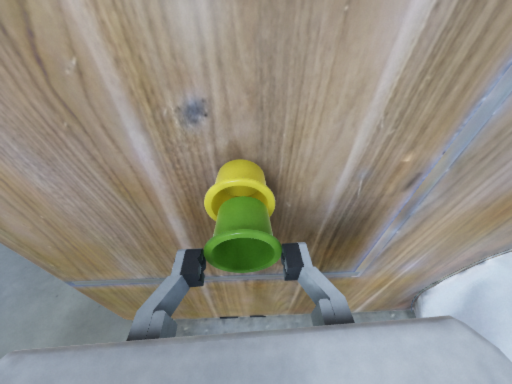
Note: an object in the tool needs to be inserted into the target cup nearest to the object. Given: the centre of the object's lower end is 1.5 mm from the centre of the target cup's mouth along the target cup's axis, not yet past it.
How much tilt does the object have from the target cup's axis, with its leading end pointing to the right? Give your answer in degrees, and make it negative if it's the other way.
-1
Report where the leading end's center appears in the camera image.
[243, 213]
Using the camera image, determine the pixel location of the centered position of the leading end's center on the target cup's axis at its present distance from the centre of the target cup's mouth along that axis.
[240, 209]
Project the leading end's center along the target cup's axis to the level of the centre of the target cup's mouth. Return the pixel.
[243, 212]
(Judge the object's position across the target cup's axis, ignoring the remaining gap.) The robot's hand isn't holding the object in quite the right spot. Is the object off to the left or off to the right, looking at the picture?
It's off to the right.
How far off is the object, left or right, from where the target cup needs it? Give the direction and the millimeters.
3 mm right
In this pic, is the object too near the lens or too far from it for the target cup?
Too far
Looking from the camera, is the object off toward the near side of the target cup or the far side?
Far side
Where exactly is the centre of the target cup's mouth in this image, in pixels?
[240, 207]
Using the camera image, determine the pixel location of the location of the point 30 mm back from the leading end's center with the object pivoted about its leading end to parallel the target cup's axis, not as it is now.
[242, 247]
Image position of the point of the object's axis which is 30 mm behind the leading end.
[243, 247]
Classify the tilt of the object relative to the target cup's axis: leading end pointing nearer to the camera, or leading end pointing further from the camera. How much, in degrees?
0 deg
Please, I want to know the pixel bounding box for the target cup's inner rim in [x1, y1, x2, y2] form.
[211, 186, 268, 225]
